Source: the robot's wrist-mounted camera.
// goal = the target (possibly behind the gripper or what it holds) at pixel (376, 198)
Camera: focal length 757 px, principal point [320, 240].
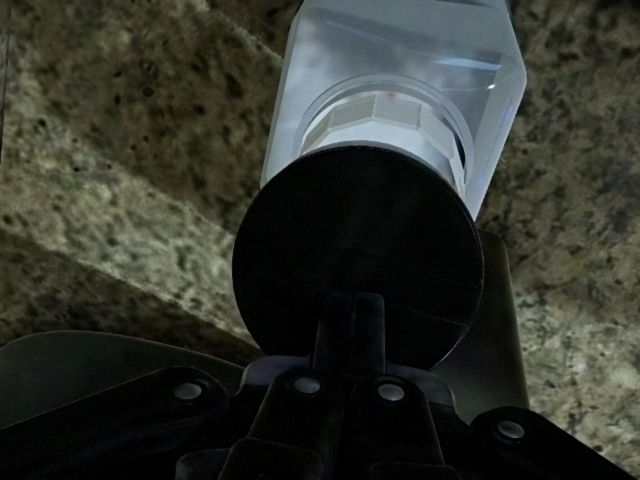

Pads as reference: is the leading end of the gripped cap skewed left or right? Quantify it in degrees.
Right, 2°
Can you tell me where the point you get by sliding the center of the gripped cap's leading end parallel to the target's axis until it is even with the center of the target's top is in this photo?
[369, 191]
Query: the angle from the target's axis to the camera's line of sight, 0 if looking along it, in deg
28°
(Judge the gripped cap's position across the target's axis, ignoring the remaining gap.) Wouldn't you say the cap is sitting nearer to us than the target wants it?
Yes
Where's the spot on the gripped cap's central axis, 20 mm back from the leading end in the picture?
[355, 273]
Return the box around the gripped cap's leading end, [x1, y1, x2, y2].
[246, 140, 473, 362]
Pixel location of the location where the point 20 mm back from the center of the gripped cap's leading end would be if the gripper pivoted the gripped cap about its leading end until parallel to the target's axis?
[350, 302]
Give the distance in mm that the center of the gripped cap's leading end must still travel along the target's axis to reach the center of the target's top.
33.5 mm
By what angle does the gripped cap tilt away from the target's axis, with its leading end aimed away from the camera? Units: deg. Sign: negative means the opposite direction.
+20
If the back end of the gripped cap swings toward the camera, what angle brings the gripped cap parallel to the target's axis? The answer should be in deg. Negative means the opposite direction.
-20
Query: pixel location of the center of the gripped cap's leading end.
[358, 254]
